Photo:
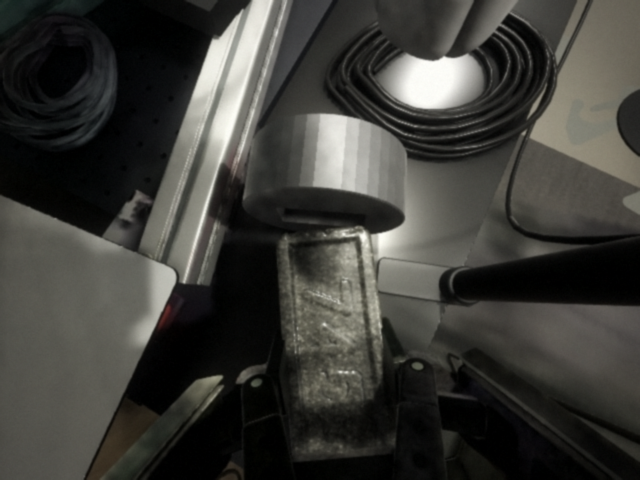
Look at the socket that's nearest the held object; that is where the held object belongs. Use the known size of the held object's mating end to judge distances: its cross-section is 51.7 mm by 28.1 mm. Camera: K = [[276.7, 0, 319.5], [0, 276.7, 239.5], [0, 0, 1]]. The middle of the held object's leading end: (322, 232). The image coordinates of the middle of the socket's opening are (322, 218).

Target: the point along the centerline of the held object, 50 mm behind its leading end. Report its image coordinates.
(332, 322)

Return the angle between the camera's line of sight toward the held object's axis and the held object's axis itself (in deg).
77 degrees

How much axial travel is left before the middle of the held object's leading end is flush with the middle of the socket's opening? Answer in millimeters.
8.9 mm

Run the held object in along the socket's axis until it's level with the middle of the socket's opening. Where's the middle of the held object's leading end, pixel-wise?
(323, 217)

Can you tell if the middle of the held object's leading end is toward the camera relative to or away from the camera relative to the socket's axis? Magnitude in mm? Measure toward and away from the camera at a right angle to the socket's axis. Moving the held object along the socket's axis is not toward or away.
toward, 2.1 mm

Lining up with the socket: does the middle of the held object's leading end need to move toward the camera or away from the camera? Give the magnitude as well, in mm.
away, 2.1 mm

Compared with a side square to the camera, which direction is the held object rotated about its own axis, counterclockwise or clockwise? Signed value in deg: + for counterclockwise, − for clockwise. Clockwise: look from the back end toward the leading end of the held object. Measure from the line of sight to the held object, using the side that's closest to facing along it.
1

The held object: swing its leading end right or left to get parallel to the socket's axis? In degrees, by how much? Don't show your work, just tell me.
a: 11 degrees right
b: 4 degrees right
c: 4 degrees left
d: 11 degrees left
a

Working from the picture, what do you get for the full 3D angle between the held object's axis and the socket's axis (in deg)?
11 degrees
